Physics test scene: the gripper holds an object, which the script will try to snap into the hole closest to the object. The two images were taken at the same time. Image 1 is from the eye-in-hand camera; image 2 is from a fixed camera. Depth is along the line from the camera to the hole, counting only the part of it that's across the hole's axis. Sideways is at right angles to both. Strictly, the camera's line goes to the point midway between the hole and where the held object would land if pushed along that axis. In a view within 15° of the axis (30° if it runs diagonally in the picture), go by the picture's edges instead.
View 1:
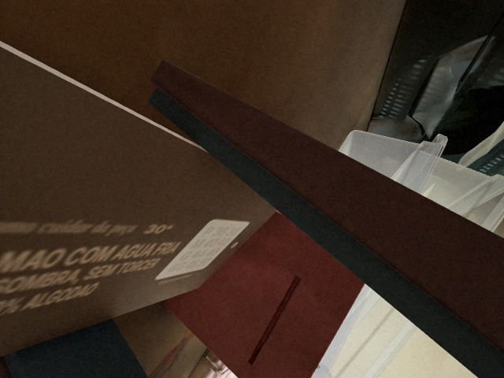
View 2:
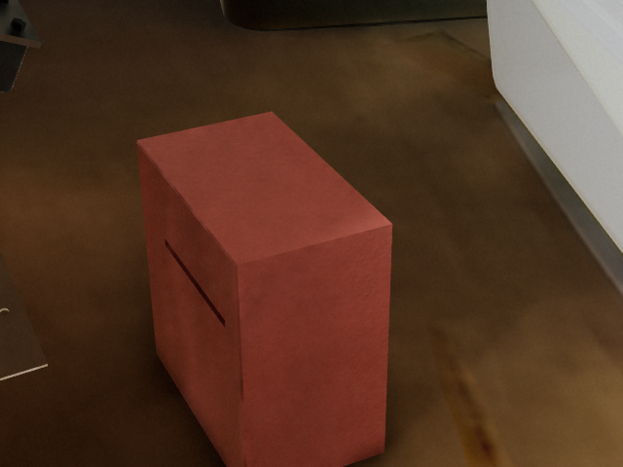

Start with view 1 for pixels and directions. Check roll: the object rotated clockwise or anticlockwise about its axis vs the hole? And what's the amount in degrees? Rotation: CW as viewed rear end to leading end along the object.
17.4° clockwise
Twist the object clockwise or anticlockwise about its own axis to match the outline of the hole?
Anticlockwise
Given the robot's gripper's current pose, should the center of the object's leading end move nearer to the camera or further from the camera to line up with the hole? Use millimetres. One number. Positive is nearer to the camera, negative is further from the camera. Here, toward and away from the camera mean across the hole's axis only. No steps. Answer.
-23.6
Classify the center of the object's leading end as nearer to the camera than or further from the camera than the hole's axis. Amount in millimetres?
23.6 mm nearer
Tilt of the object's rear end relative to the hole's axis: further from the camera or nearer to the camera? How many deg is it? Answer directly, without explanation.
1.5° further
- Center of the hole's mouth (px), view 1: [273, 320]
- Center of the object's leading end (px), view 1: [241, 243]
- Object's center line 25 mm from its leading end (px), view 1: [201, 247]
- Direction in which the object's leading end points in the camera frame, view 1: [0.40, 0.15, 0.90]
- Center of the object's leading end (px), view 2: [23, 307]
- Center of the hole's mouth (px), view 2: [193, 281]
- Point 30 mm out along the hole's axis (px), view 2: [100, 305]
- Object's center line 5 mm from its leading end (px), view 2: [8, 311]
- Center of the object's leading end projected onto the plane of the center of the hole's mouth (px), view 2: [158, 272]
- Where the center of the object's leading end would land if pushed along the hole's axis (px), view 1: [278, 239]
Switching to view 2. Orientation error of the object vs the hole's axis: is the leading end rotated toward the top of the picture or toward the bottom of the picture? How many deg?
1.5° up
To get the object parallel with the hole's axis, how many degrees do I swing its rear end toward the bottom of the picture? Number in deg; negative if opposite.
-1.5
